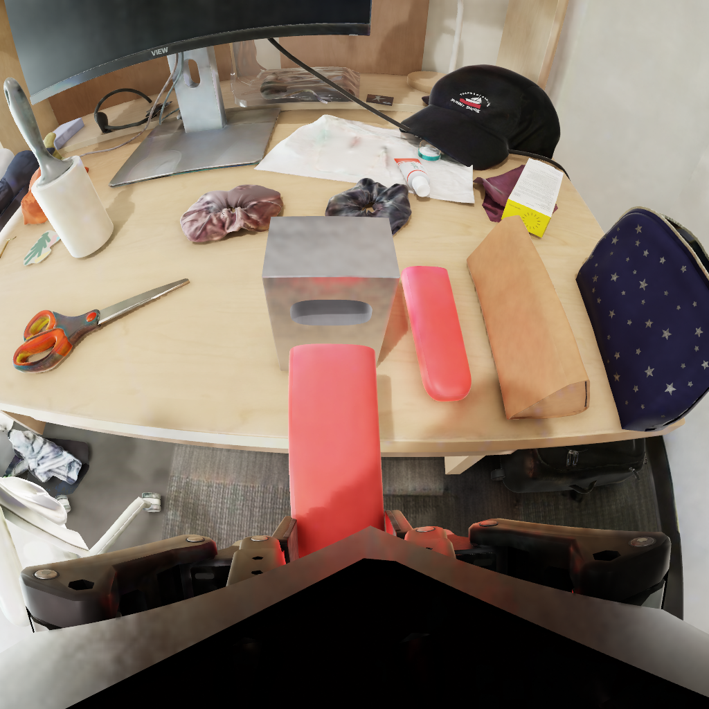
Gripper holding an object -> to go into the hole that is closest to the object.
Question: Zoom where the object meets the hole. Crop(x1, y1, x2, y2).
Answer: crop(170, 190, 560, 580)
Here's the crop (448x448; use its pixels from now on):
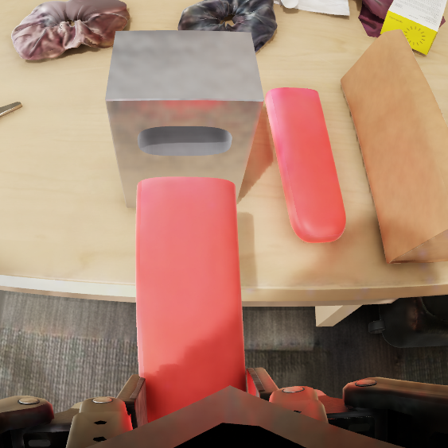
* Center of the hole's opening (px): (184, 141)
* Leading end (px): (186, 189)
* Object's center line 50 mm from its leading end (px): (189, 301)
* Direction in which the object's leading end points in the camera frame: [-0.05, -0.84, 0.54]
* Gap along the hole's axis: 33 mm
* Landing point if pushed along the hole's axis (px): (184, 129)

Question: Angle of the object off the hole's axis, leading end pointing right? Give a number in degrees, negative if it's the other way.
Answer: 0

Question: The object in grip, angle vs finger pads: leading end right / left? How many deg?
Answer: Right, 1°

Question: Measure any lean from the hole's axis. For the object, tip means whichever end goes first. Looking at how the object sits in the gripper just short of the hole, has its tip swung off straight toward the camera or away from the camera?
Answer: Its tip has swung 2° away from the camera.

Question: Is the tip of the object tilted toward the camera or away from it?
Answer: away

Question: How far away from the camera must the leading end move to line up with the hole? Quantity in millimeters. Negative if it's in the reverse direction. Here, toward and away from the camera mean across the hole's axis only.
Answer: +10

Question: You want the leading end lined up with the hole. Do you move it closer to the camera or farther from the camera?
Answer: Farther
